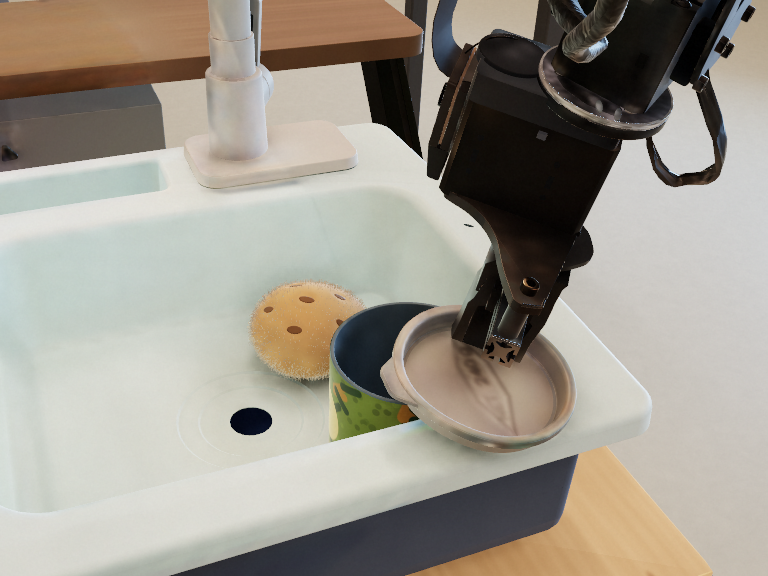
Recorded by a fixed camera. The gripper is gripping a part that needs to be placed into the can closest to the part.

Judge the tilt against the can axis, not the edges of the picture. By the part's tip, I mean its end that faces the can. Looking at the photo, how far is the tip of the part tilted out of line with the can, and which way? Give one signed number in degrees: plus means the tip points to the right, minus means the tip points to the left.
-12°
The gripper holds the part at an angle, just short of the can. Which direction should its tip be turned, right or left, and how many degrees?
Right, 12 degrees
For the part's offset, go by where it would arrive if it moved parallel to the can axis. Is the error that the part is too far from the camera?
No
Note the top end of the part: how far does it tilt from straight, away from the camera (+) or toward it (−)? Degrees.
-5°
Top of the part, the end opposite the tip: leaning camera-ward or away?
Camera-ward
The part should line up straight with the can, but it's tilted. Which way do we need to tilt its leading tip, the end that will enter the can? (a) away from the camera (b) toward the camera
b
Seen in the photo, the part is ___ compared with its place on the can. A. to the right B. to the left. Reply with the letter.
A
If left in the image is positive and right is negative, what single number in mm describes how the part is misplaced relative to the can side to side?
-25 mm
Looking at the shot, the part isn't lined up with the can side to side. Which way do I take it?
Left
